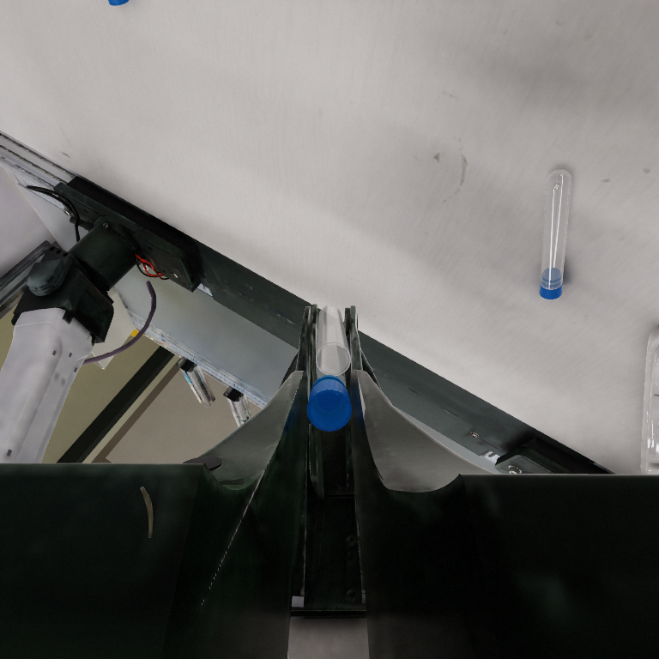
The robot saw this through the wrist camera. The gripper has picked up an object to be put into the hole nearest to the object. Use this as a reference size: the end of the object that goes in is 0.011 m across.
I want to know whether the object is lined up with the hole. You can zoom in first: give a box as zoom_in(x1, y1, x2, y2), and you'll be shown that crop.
zoom_in(280, 340, 380, 440)
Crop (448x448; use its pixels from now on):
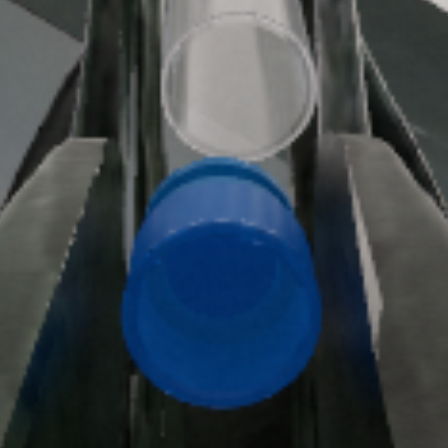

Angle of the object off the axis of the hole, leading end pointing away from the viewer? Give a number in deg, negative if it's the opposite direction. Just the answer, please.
0

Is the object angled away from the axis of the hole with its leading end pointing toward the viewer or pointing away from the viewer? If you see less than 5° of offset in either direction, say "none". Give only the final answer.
none

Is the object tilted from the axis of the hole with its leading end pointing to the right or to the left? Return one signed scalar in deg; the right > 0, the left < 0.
0

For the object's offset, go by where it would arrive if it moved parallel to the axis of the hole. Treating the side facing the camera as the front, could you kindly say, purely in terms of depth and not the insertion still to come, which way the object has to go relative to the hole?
Toward the front

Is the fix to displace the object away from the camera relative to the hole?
No
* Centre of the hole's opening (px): (239, 88)
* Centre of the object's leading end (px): (220, 221)
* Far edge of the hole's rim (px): (242, 158)
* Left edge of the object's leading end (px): (144, 225)
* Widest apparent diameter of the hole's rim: 147 px
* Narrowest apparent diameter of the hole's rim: 140 px
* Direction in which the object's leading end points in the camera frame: [-0.01, -0.24, 0.97]
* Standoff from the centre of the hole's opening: 11 mm
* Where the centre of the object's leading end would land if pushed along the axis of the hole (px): (218, 167)
